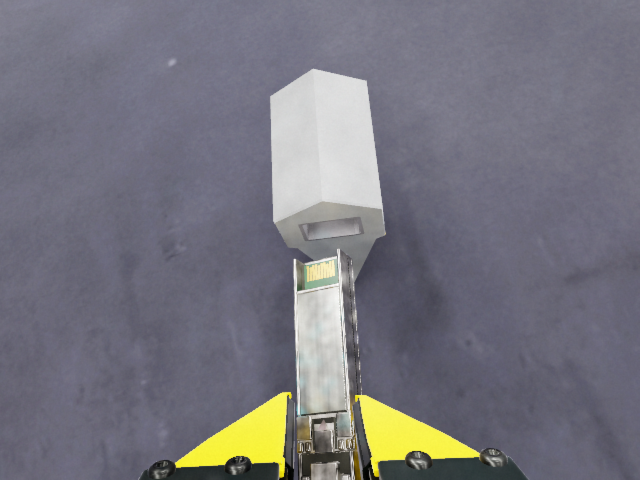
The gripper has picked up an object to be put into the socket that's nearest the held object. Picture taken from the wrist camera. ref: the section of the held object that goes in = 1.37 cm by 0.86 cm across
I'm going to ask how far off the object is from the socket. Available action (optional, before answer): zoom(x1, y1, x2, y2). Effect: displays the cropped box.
zoom(190, 160, 470, 440)
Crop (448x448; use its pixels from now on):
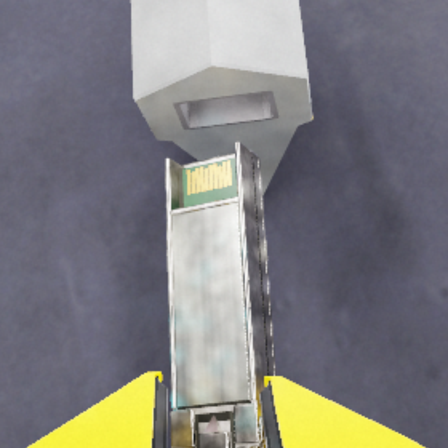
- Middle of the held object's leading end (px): (212, 154)
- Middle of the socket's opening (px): (227, 111)
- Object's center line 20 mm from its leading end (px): (218, 273)
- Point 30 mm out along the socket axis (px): (240, 285)
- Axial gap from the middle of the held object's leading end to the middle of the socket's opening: 8.1 mm
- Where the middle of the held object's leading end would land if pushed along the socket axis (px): (209, 110)
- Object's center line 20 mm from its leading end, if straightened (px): (220, 273)

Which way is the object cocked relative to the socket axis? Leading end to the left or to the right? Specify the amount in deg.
1° right

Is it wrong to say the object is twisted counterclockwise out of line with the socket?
No

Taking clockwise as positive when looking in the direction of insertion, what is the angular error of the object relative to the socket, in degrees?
-17°

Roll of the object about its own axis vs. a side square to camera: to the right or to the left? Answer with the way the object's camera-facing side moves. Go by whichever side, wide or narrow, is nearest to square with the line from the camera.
Left
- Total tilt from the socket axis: 1°
